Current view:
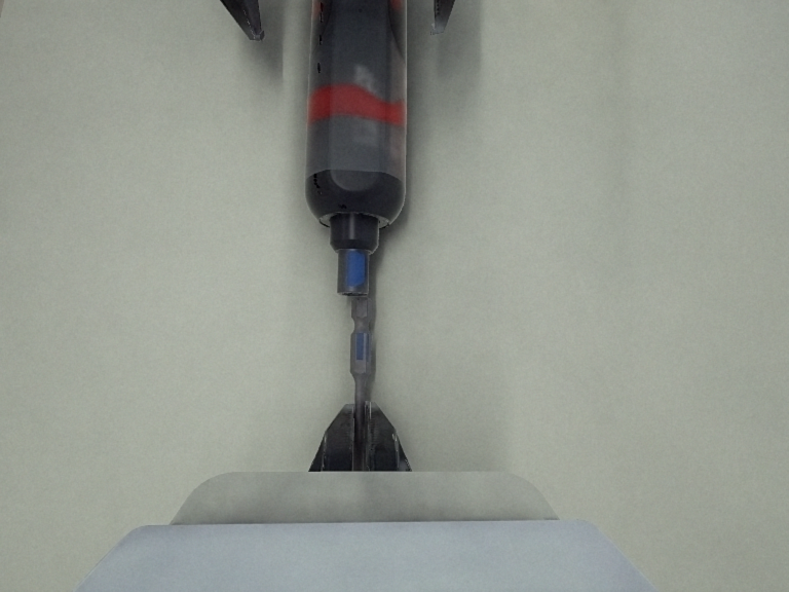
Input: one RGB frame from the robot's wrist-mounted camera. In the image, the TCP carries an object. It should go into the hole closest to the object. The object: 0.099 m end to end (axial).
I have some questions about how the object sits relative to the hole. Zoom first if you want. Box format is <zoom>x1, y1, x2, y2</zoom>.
<zoom>290, 260, 410, 380</zoom>
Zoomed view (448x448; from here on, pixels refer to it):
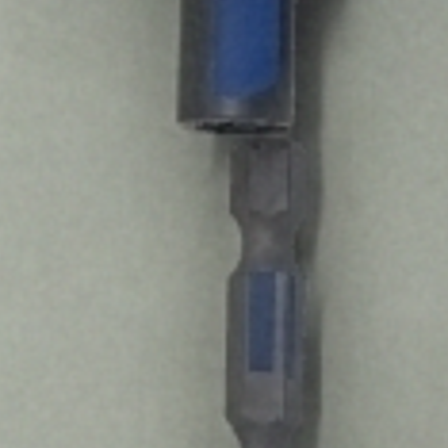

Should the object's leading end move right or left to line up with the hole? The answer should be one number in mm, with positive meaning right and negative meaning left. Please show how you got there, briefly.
Leading end at [269, 142], hole at [234, 128]
Gap along the axis ≈ 0.4 mm
Pushed straight in, it lands at [269, 138]
Its miss has a component of 34.8 px right
Scale that way ≈ 11.0 px/mm
Offset = 34.8 / 11.0 = 3.2 mm
Final answer: -3.2
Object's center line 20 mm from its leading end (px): [264, 358]
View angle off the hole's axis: 83°
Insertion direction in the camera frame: [0.01, -0.99, 0.12]
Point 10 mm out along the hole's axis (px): [232, 240]
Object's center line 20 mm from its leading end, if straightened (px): [264, 358]
